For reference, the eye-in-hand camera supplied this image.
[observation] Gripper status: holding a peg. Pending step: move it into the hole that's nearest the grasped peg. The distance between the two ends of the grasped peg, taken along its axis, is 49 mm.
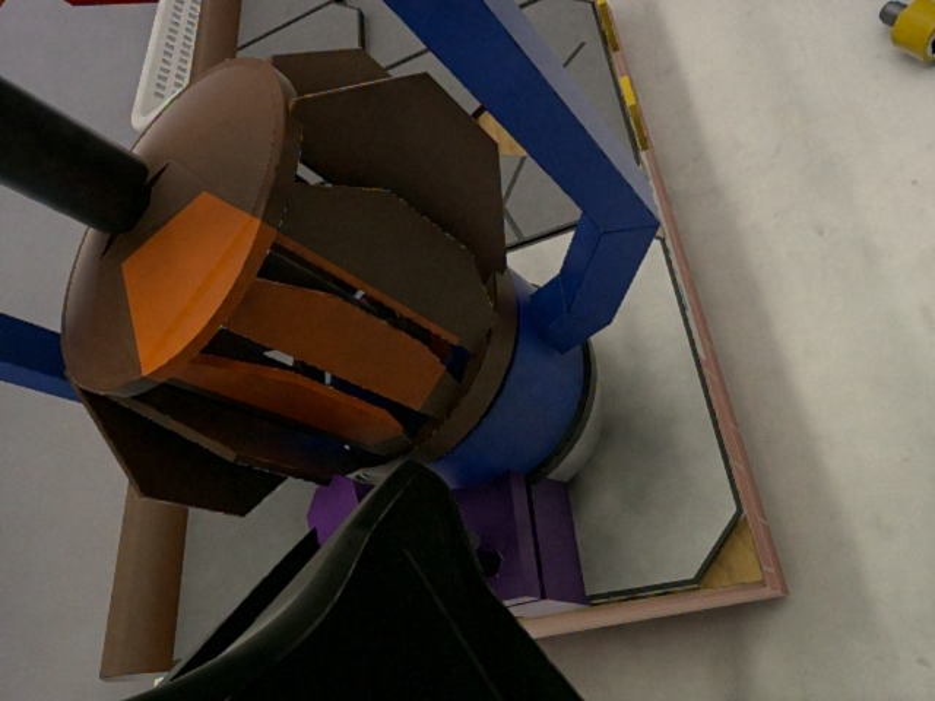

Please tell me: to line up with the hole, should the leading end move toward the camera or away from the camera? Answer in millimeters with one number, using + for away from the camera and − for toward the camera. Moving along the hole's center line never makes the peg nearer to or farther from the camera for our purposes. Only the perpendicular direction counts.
-2.3
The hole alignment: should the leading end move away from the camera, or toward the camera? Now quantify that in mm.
toward, 2.3 mm
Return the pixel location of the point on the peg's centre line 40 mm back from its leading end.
(363, 517)
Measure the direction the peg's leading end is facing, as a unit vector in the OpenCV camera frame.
[0.60, 0.33, 0.73]
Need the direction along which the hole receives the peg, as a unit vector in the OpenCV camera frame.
[0.59, 0.34, 0.73]
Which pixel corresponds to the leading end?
(475, 542)
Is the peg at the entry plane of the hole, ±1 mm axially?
no
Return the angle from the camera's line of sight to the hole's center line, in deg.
35°
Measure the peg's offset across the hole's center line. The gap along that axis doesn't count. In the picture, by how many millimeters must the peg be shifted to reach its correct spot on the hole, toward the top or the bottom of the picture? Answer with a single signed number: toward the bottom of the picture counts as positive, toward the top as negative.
+4.0 mm
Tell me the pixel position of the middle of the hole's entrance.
(486, 561)
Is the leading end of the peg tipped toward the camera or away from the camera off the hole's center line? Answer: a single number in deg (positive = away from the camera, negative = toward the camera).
0
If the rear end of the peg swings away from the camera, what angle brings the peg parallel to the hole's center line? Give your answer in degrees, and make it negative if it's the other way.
0
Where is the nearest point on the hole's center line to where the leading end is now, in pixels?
(480, 560)
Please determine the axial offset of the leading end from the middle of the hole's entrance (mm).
2.7 mm
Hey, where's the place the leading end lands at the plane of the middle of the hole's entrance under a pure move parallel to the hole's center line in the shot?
(482, 543)
